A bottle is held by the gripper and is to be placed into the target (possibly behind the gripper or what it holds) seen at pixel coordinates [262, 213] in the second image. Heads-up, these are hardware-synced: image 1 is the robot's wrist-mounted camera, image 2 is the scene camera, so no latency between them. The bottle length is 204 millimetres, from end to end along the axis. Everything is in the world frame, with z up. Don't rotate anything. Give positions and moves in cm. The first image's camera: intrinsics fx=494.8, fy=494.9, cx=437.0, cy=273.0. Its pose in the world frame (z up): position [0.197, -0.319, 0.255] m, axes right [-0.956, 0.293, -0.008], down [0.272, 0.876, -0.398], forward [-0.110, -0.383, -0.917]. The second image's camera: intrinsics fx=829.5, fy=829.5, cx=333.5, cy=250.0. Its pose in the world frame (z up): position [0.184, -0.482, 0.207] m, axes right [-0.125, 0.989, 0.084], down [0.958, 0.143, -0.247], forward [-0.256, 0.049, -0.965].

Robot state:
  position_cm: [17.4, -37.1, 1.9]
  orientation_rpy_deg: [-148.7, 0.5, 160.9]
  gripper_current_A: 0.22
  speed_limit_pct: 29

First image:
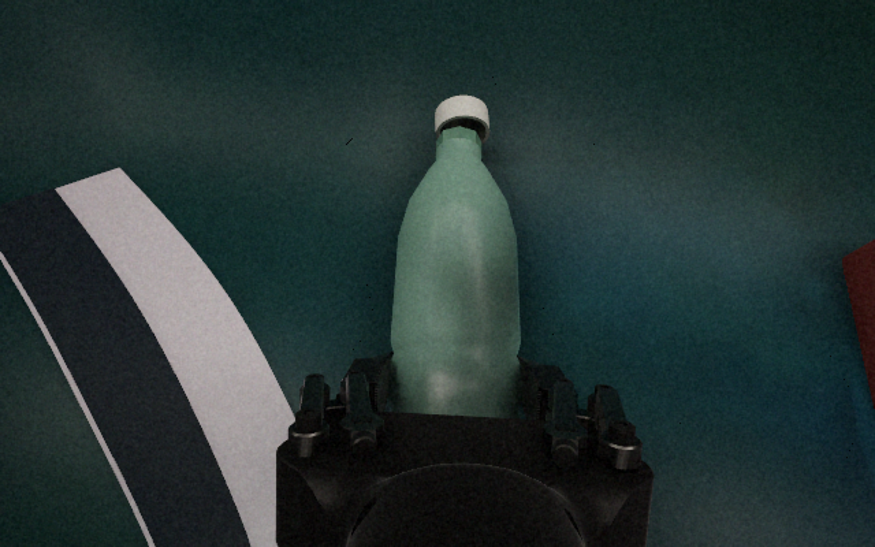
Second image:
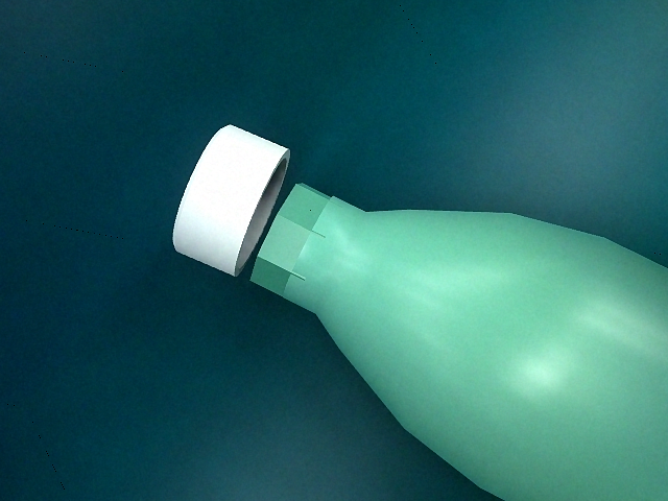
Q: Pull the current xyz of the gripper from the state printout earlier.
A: [17.4, -37.1, 1.9]
